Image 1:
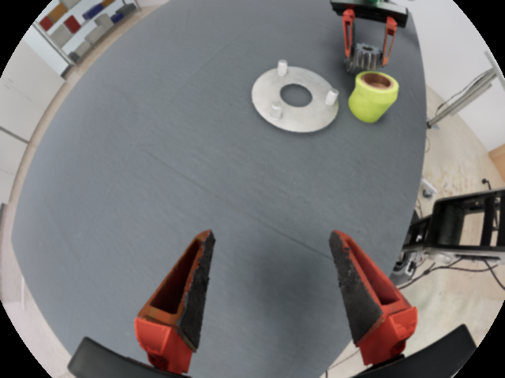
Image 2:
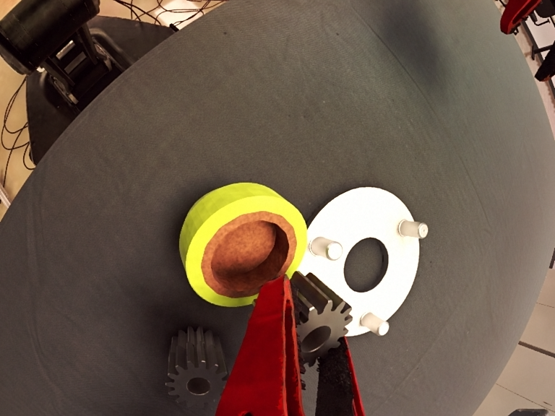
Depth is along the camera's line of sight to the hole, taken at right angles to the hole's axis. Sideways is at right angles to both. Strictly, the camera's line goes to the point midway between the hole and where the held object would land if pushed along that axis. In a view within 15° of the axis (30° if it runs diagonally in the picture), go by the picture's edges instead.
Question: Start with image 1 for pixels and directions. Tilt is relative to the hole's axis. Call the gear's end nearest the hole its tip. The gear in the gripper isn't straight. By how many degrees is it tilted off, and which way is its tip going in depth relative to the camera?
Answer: 4°, tip away from the camera
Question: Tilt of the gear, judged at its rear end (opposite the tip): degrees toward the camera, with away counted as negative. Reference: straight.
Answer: 4°
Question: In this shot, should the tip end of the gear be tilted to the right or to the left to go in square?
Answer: It should be tilted to the right.
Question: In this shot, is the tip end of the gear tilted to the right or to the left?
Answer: It's tilted to the left.
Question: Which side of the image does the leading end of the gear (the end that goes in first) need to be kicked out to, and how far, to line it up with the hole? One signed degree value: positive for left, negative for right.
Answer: -4°
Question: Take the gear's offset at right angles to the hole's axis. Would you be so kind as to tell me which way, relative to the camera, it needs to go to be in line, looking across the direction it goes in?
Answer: Toward the camera
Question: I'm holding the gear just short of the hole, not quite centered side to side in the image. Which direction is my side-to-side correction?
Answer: Rightward.
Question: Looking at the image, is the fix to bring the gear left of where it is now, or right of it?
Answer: The fix is to bring it right.
